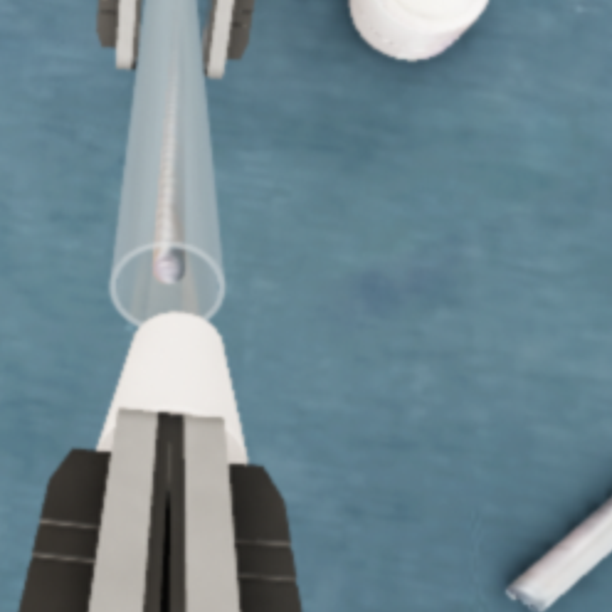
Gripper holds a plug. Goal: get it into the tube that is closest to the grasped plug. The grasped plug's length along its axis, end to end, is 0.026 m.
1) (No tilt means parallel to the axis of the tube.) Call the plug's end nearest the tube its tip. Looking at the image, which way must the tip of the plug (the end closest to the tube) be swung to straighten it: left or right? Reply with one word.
left

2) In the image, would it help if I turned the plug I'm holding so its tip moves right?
No

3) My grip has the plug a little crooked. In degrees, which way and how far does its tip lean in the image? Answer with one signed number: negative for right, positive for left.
-3°

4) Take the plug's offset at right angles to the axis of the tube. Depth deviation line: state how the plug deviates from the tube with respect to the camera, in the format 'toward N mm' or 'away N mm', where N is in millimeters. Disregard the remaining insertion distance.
away 2.1 mm

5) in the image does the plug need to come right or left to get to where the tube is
left

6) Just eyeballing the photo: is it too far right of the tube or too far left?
It's too far right.
